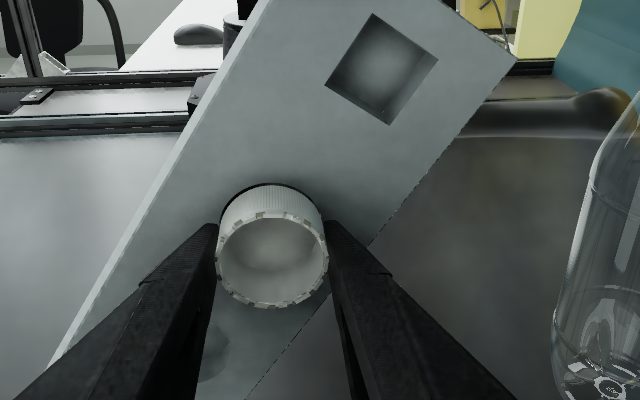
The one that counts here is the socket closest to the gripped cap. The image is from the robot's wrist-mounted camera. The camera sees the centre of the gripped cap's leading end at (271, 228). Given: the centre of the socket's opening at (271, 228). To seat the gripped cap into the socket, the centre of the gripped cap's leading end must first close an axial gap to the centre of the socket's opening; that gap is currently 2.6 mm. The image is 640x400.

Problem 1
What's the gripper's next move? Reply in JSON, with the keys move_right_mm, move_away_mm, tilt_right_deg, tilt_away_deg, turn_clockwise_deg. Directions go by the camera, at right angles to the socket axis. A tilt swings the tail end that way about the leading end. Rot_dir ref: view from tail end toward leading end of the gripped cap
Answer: {"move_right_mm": -0.2, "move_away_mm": 1.6, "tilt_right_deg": 0, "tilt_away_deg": 1, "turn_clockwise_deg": 0}
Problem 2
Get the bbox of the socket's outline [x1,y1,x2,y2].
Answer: [219, 182, 322, 270]
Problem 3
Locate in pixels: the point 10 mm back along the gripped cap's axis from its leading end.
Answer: (272, 246)
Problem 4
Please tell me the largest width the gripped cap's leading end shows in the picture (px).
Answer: 101
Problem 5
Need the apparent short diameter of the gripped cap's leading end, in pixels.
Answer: 86
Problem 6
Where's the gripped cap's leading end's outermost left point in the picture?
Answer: (220, 229)
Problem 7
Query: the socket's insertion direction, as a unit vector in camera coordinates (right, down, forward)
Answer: [-0.08, -0.48, 0.87]
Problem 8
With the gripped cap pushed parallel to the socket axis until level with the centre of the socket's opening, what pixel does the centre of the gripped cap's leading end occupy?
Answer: (271, 223)
